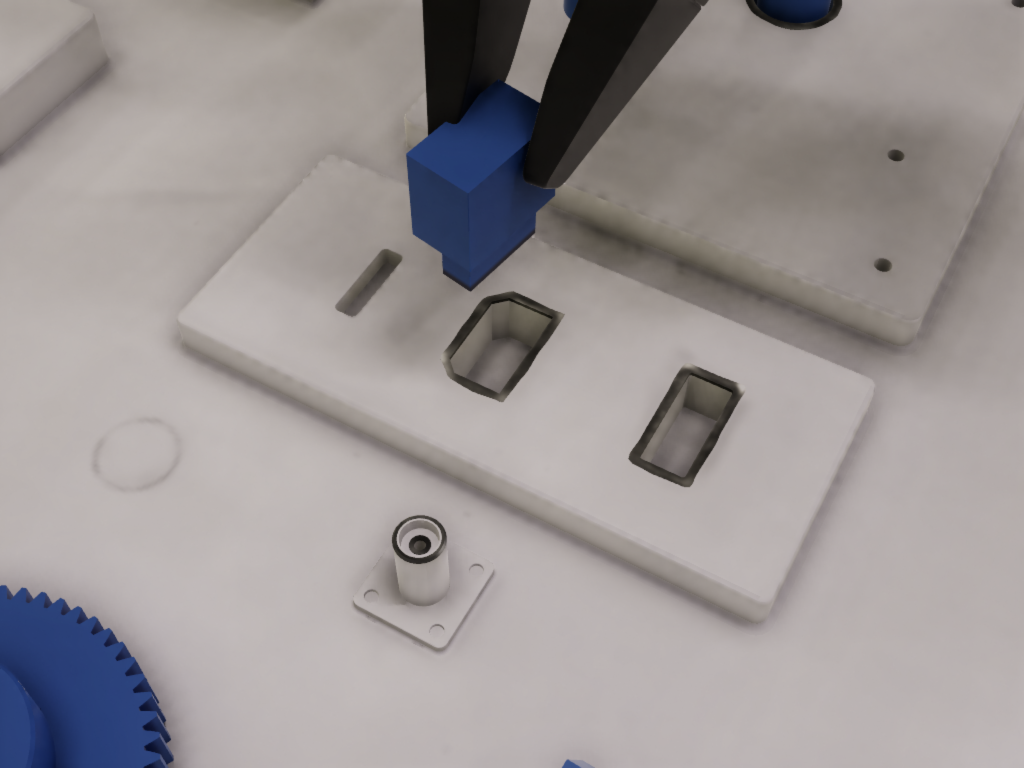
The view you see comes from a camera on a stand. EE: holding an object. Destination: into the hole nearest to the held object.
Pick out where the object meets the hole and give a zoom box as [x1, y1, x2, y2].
[250, 0, 730, 480]
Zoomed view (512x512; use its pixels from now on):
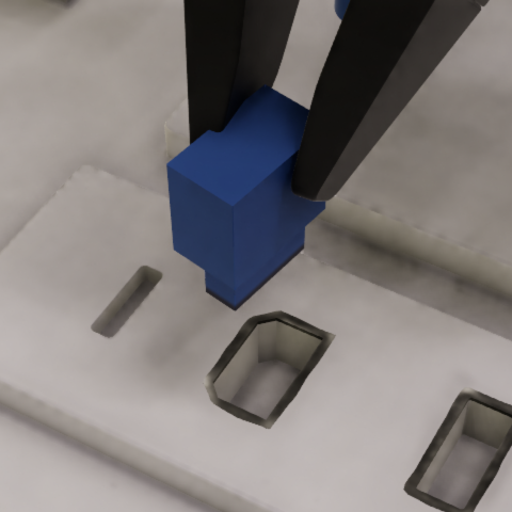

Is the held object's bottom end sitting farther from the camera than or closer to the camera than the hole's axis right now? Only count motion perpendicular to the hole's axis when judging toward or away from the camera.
Farther

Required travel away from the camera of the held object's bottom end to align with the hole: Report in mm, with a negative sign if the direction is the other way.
-1.1

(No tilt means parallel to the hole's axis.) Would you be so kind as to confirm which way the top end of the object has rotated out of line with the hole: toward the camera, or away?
Toward

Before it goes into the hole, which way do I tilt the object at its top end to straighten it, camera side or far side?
Far side

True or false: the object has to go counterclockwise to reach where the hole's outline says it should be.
True.

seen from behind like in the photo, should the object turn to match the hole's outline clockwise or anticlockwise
anticlockwise

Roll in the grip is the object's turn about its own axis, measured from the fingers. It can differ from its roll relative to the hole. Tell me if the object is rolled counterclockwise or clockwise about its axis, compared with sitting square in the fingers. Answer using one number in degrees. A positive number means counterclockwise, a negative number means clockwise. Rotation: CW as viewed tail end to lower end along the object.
-14

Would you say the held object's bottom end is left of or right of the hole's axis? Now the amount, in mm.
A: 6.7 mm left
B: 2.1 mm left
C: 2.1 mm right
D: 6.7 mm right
B

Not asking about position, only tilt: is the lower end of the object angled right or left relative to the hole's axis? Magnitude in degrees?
0°
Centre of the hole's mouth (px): (265,364)
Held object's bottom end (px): (250,266)
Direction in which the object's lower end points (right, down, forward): [-0.01, 0.57, 0.82]
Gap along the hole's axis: 23.2 mm
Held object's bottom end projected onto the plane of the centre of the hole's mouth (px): (252,359)
